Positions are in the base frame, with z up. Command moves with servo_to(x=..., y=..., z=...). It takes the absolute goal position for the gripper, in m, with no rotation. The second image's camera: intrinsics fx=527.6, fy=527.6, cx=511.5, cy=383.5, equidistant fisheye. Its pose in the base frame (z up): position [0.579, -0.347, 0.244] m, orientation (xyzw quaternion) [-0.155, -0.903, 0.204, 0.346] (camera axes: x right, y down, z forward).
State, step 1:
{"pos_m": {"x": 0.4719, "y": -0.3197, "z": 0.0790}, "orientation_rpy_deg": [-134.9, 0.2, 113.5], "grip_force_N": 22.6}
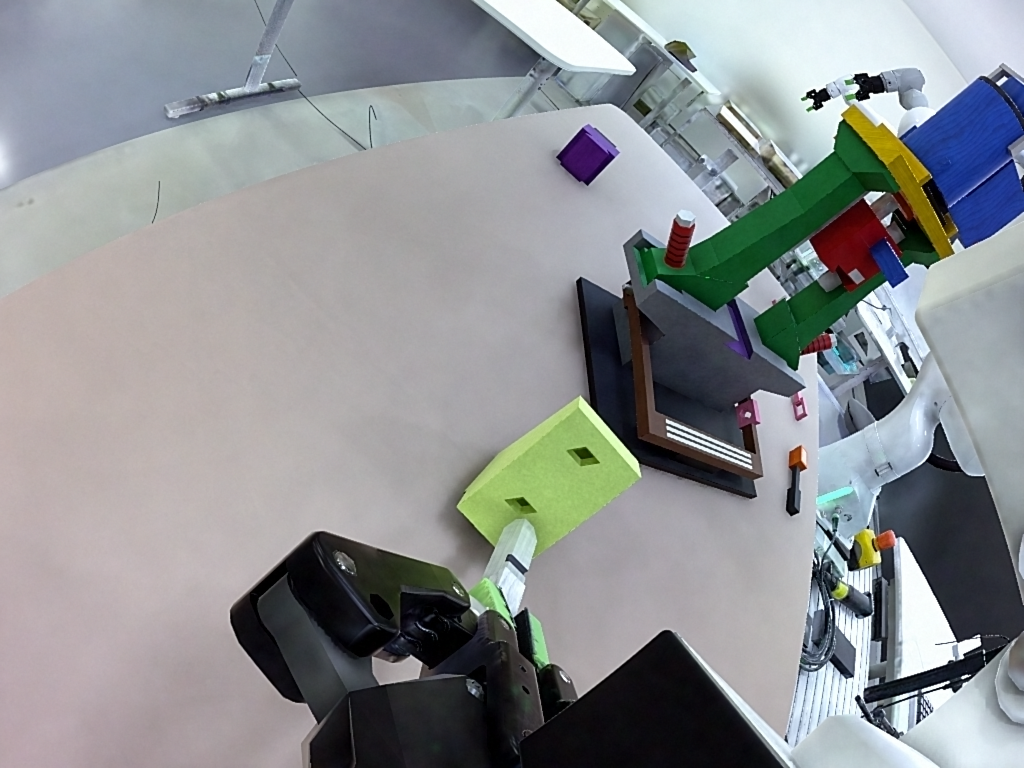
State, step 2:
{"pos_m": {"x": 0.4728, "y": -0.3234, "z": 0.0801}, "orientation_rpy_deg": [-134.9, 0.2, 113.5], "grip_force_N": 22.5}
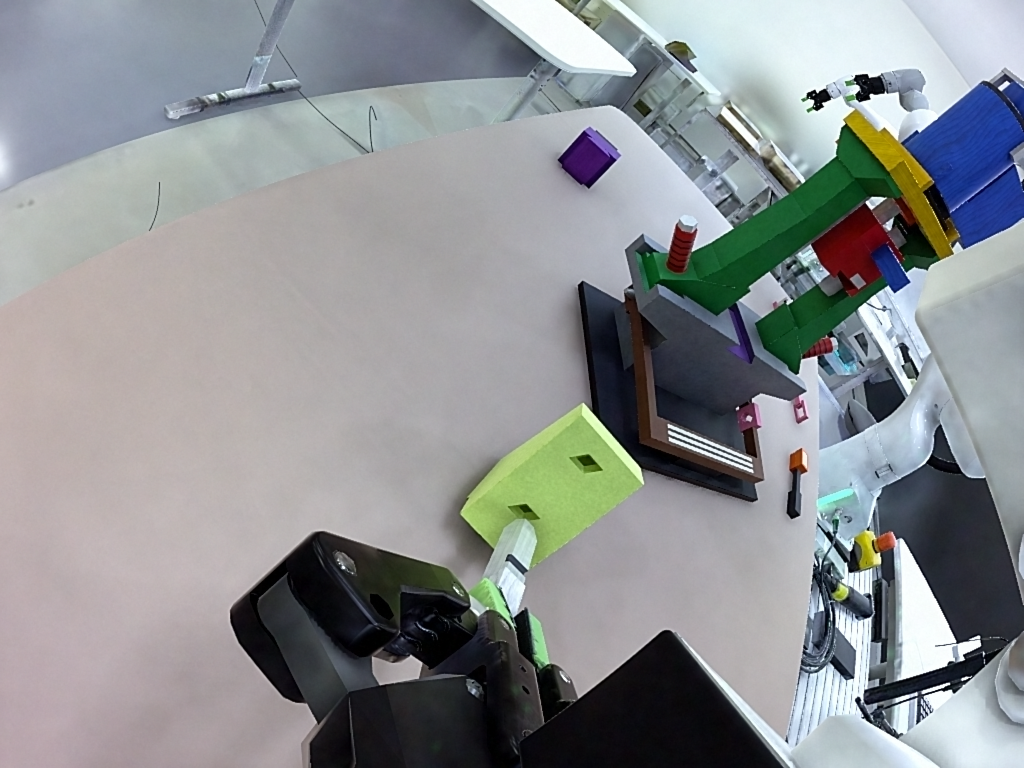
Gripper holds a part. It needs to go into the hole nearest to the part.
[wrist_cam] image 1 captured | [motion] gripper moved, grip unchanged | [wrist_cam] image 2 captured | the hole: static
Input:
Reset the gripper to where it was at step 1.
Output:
servo_to(x=0.4719, y=-0.3197, z=0.0790)

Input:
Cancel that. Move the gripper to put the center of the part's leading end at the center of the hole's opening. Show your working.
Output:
Now at {"x": 0.4728, "y": -0.3234, "z": 0.0801}
Move by {"x": -0.0038, "y": -0.0051, "z": -0.0017}
x: 0.4728 - 0.0038 = 0.4690
y: -0.3234 - 0.0051 = -0.3285
z: 0.0801 - 0.0017 = 0.0784
Answer: servo_to(x=0.4690, y=-0.3285, z=0.0784)
